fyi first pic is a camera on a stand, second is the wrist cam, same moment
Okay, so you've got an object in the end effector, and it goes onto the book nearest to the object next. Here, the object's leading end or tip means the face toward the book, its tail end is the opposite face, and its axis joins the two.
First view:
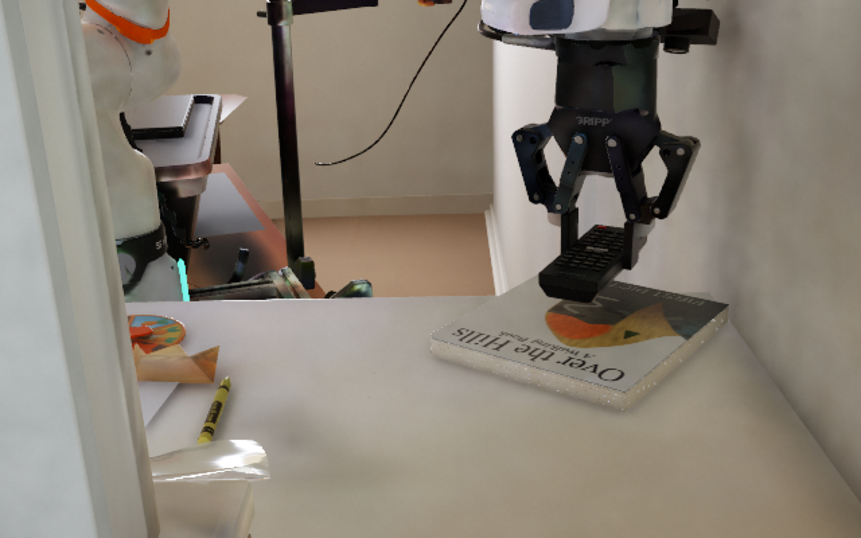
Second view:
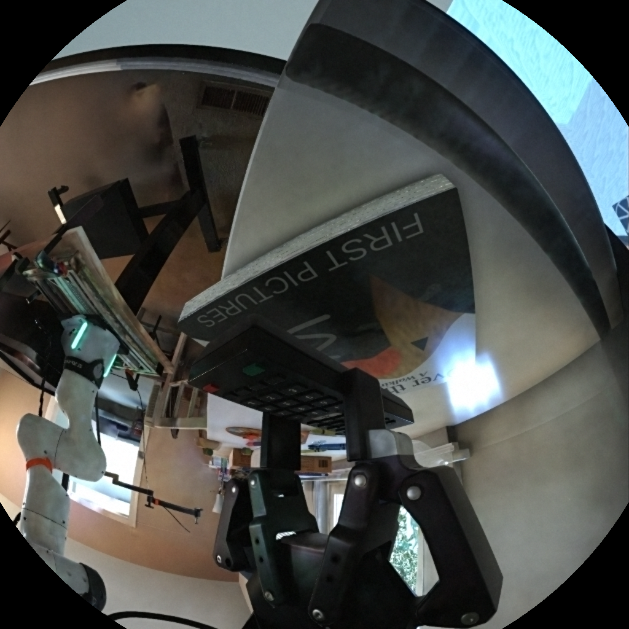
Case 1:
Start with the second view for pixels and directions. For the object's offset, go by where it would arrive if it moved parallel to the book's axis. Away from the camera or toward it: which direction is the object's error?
Toward the camera.

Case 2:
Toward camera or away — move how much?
26 mm away from the camera.

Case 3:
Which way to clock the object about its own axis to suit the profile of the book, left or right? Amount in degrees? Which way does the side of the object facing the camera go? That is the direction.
Right, 9.0°

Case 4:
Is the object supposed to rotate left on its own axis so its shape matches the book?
No
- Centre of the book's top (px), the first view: (582, 319)
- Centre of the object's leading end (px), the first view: (595, 273)
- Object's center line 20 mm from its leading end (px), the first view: (596, 249)
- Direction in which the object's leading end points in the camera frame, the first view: [0.02, 0.94, 0.35]
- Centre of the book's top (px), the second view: (358, 358)
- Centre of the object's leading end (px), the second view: (326, 380)
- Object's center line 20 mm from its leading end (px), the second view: (327, 416)
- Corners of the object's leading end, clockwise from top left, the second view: (204, 343), (255, 308), (403, 398), (359, 411)
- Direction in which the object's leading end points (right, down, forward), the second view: [-0.01, -0.78, 0.63]
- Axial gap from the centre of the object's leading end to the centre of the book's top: 26 mm
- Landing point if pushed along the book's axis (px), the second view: (325, 339)
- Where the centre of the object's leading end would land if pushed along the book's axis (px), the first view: (594, 304)
